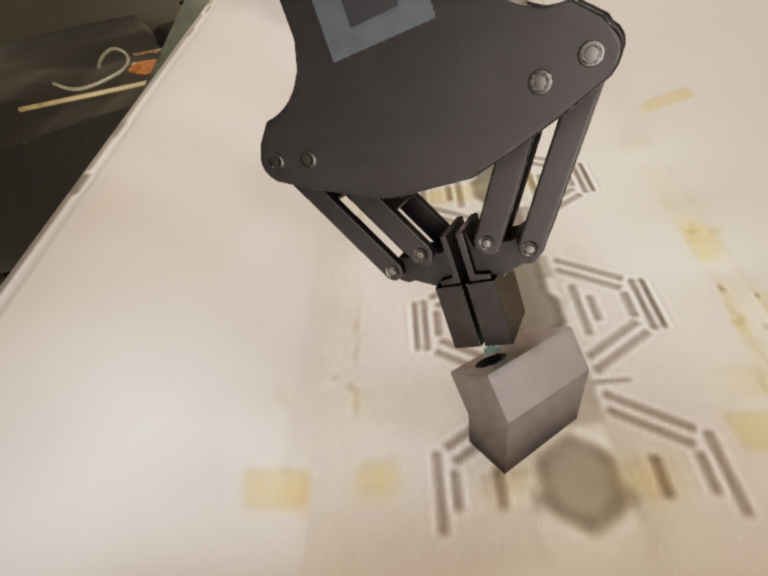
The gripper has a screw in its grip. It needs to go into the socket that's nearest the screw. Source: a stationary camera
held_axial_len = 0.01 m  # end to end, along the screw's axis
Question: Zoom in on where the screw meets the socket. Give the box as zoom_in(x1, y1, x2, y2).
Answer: zoom_in(450, 300, 550, 400)
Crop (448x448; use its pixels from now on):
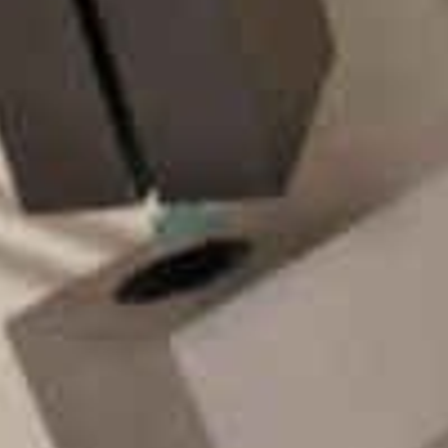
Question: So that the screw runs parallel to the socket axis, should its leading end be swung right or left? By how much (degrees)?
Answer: Right, 8°
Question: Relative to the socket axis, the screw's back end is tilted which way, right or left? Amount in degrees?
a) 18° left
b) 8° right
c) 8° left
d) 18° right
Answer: b
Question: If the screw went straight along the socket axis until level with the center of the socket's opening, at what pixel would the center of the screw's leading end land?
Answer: [199, 251]
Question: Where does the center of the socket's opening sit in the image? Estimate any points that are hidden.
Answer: [182, 270]
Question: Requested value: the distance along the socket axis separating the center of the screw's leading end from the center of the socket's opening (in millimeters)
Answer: 1.0 mm
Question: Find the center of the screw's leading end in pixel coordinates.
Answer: [192, 236]
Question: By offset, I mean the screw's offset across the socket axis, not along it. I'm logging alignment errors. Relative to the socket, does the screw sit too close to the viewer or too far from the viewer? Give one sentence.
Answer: It sits too far from the viewer.
